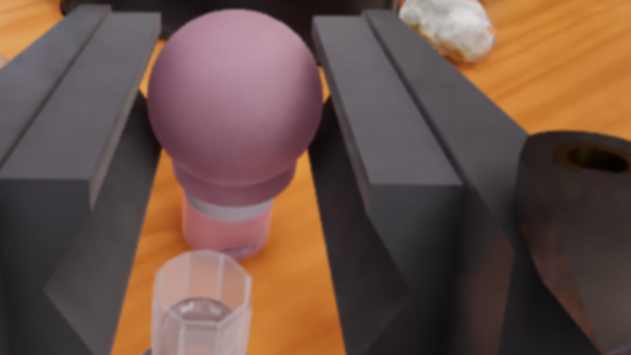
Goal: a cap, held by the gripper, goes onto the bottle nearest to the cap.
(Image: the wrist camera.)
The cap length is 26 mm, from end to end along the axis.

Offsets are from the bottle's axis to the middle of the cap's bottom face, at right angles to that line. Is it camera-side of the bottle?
No.
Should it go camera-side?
Yes.
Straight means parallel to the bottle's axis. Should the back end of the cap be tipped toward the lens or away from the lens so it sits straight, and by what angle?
Away from the lens, 2°
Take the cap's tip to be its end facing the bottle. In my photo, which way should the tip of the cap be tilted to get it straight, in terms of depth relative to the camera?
Toward the camera
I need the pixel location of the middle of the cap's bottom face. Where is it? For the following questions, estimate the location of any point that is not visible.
(234, 162)
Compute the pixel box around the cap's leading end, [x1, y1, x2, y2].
[172, 123, 296, 208]
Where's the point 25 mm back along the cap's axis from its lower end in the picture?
(236, 27)
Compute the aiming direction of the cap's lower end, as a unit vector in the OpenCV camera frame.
[-0.03, 0.78, 0.63]
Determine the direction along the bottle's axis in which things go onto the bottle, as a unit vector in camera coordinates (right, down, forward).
[-0.09, 0.79, 0.60]
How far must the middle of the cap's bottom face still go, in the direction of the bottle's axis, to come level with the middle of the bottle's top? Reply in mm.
29 mm
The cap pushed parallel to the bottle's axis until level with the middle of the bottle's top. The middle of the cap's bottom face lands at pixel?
(222, 282)
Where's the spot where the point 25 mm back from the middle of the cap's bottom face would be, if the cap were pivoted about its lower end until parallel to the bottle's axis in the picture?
(248, 25)
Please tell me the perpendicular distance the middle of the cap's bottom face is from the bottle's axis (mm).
4 mm
